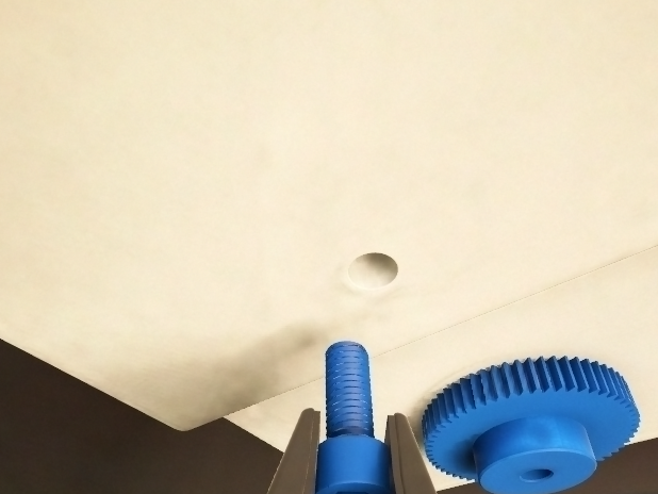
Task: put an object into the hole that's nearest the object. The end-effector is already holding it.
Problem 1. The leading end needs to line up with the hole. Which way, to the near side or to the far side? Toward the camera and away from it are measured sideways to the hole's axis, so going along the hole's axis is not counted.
Near side
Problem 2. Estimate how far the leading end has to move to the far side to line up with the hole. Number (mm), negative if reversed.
-10.2
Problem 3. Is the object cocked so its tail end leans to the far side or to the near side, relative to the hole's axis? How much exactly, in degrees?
Near side, 1 degree
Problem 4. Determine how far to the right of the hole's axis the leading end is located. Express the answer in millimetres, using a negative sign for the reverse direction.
-5.6
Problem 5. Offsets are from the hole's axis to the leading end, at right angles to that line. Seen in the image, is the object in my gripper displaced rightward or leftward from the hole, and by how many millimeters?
Leftward, 5.6 mm
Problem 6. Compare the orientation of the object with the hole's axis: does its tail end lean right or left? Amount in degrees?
Right, 1 degree
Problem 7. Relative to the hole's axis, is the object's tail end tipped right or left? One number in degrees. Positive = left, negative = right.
-1
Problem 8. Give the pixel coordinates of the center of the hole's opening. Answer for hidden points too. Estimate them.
(373, 272)
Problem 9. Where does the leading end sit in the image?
(346, 354)
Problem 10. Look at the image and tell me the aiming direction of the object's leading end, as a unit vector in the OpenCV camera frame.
[-0.02, -0.79, 0.61]
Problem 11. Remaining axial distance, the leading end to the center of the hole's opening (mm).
10.8 mm
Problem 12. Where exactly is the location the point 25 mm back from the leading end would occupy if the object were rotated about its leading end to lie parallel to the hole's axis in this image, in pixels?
(350, 480)
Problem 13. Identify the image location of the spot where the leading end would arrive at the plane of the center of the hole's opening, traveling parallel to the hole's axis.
(345, 311)
